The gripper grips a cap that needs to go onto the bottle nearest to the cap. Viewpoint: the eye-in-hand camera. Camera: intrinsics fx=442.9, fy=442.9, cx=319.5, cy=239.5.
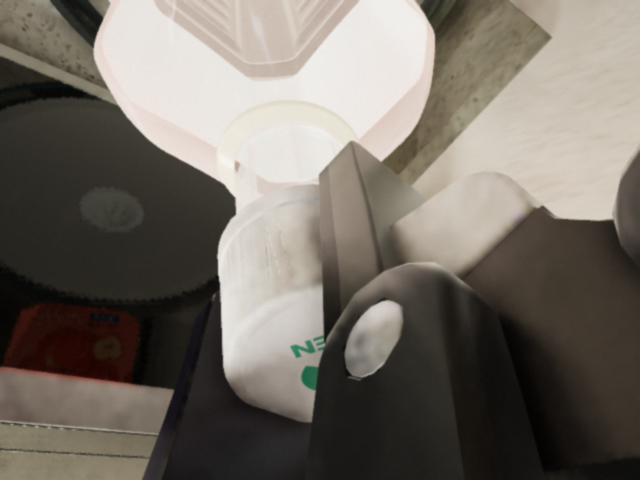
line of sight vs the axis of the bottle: 46 deg
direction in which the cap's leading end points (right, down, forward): [-0.16, -0.60, 0.78]
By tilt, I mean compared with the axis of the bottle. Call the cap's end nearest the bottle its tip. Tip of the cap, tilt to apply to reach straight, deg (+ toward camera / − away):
9°
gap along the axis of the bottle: 8.7 mm
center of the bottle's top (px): [303, 230]
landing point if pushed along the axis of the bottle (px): [302, 224]
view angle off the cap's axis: 40 deg
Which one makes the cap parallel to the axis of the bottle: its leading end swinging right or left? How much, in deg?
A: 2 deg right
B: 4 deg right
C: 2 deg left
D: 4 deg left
A
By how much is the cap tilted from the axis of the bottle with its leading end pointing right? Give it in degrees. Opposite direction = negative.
-2
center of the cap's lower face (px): [308, 258]
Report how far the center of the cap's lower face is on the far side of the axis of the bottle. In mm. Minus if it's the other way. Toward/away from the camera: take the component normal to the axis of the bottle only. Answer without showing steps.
-1.7
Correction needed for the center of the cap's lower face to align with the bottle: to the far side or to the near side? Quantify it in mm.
far side, 1.7 mm
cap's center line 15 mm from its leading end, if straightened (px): [320, 331]
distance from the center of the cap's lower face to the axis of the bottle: 1.7 mm
